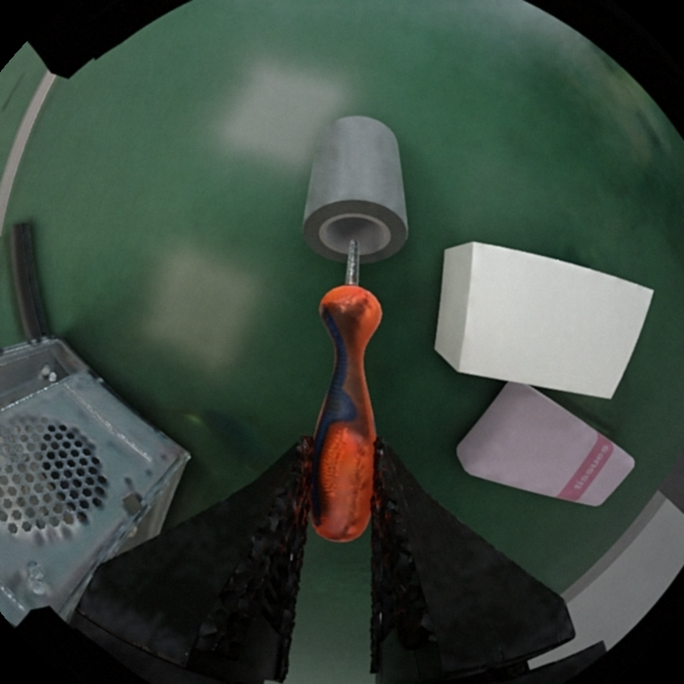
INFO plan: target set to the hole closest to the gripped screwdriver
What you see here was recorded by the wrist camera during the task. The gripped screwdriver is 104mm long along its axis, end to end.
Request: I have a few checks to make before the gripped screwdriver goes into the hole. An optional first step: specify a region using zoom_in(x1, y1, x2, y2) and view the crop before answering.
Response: zoom_in(180, 100, 500, 420)
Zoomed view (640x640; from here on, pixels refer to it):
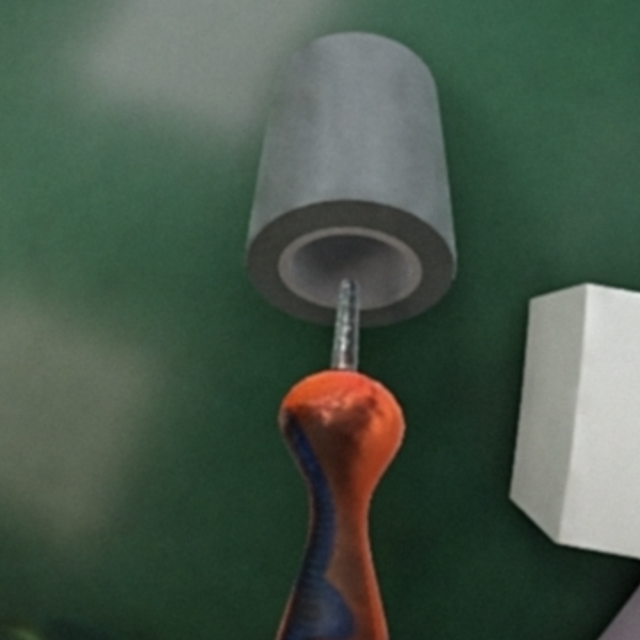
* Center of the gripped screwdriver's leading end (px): [349, 282]
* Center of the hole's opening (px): [350, 271]
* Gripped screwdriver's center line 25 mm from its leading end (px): [343, 425]
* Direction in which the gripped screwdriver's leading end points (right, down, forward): [0.05, -1.00, 0.06]
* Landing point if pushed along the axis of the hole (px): [350, 263]
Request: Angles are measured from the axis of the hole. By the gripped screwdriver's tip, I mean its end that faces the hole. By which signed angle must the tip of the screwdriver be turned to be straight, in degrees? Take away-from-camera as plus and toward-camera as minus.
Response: +15°
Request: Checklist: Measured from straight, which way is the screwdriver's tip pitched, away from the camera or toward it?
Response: The tip is pitched 15° toward the camera.
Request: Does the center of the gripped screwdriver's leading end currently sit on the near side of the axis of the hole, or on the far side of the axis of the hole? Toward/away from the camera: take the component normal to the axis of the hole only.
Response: Near side
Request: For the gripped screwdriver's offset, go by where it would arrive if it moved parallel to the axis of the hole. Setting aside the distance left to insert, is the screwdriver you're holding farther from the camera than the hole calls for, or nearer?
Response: Nearer
